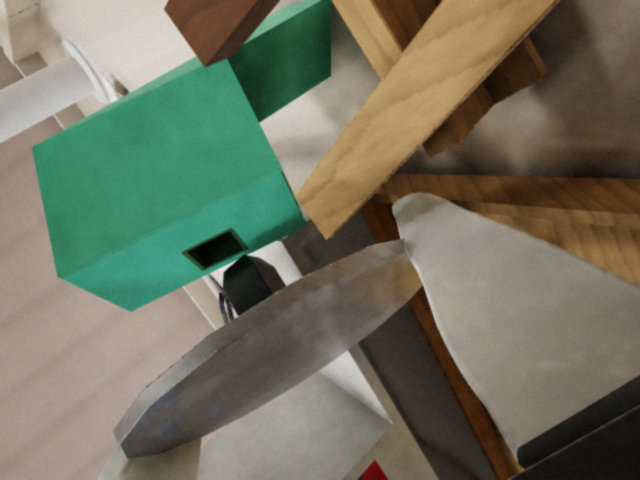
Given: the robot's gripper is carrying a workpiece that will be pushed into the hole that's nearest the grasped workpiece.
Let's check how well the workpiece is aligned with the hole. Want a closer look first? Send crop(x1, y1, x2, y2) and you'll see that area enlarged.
crop(160, 180, 350, 370)
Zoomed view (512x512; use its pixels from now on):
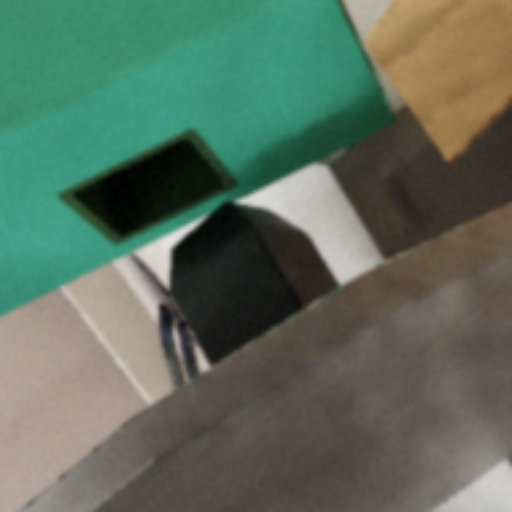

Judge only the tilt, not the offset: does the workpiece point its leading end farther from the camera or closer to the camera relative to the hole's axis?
Closer

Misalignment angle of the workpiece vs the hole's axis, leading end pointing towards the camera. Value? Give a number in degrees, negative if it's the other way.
3.0

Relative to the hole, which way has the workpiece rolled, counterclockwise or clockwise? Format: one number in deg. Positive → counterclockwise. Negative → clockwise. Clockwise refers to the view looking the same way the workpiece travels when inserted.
19.1

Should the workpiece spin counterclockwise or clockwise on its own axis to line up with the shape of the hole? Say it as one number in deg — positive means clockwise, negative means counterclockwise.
19.1

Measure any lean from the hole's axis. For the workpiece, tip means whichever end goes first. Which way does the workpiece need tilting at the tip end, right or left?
Right

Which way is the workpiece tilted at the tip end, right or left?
Left

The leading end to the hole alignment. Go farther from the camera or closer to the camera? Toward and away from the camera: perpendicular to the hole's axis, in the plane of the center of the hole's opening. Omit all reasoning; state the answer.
Closer

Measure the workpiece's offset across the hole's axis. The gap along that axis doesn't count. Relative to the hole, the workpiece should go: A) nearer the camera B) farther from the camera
A

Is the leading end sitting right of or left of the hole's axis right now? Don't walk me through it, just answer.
Right

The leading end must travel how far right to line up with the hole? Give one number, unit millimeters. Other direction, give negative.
-4.1

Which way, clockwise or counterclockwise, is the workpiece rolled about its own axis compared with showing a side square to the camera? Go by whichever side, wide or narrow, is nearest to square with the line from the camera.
Counterclockwise

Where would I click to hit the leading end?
(218,227)

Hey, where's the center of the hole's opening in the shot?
(152,189)

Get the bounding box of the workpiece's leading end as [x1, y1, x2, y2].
[160, 194, 274, 257]

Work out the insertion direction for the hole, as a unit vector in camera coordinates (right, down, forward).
[-0.41, -0.81, 0.43]

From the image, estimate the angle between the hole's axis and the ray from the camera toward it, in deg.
60.8°

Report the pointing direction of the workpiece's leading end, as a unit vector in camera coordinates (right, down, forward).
[-0.53, -0.77, 0.35]

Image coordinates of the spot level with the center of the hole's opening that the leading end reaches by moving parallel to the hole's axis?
(207,198)

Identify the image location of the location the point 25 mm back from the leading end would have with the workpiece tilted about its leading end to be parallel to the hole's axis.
(322,484)

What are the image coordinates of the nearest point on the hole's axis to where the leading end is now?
(164,220)
